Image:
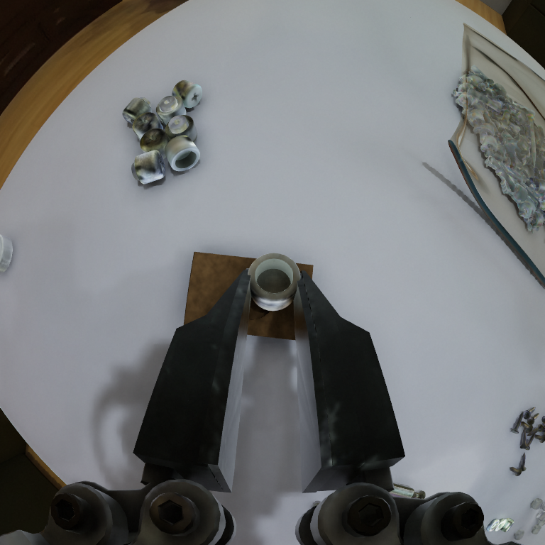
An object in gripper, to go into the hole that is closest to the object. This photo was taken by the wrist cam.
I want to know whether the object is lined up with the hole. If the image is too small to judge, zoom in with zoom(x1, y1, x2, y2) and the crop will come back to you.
zoom(200, 240, 330, 370)
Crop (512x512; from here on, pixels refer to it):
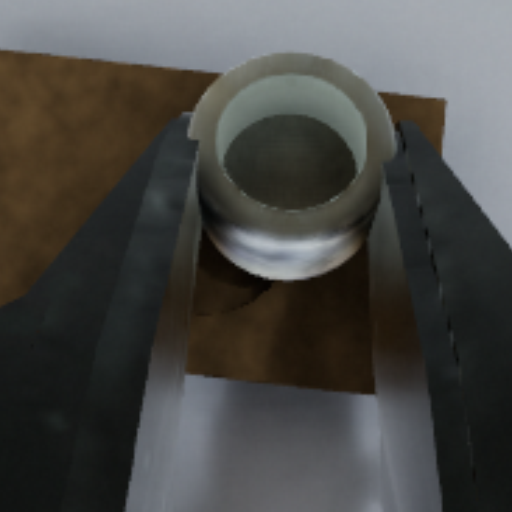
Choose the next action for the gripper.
Swing the object's tail end 17.2 deg toward the bottom of the picture, pivoting on its leading end. Shift the object 7 mm to the left and 1 mm toward the bottom of the picture. Then push it straight in.
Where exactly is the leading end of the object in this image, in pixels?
(287, 201)
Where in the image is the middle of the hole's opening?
(203, 223)
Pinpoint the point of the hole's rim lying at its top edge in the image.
(204, 132)
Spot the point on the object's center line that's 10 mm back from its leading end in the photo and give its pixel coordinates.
(291, 149)
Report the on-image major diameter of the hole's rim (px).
183 px
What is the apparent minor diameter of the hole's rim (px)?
181 px
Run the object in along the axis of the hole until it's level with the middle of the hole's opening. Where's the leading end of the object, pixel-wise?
(286, 207)
